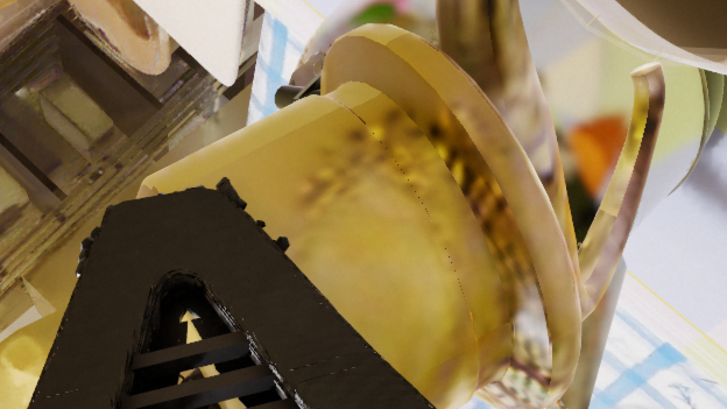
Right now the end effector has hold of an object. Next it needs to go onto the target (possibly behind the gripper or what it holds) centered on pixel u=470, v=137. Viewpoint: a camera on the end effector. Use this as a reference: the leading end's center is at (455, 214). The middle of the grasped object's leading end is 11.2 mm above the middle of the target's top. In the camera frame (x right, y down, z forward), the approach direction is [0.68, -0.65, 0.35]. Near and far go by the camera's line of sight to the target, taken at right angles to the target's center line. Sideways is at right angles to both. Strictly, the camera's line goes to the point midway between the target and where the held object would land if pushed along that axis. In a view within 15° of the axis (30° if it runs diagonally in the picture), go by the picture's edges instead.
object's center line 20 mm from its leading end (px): (343, 271)
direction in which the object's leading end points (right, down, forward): [0.87, -0.44, 0.22]
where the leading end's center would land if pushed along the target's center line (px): (499, 169)

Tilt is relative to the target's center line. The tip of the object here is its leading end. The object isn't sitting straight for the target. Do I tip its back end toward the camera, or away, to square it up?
Toward

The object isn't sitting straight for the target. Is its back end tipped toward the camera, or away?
Away

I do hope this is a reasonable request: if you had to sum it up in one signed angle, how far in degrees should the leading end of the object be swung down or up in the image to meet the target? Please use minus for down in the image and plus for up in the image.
+17°

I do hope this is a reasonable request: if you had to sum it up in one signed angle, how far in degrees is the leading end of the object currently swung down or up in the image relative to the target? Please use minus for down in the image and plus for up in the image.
-17°
